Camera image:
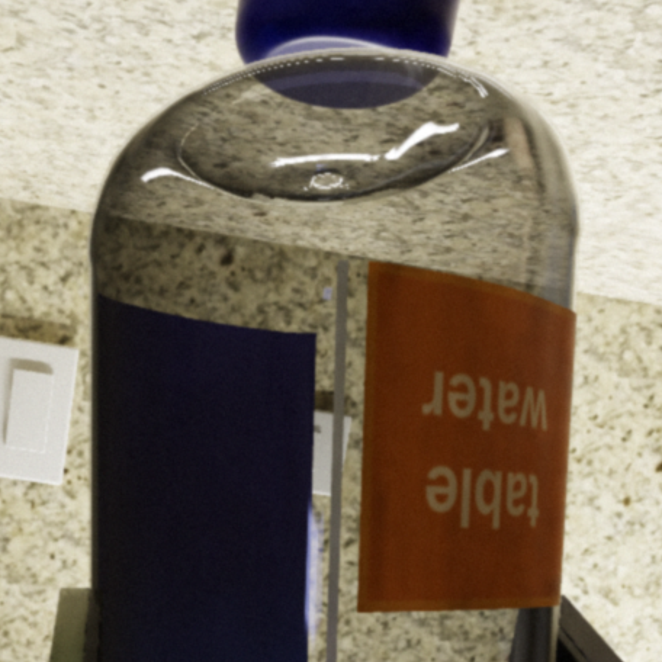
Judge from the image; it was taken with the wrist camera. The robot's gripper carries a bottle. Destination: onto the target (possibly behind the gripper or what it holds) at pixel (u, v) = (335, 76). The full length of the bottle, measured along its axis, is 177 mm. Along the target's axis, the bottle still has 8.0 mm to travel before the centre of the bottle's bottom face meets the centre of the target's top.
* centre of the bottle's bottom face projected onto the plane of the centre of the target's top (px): (338, 76)
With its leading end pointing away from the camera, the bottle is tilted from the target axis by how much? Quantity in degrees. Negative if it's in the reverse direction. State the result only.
1
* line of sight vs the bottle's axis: 69 degrees
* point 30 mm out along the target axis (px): (300, 294)
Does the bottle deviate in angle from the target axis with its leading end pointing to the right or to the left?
left
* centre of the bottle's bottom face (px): (328, 135)
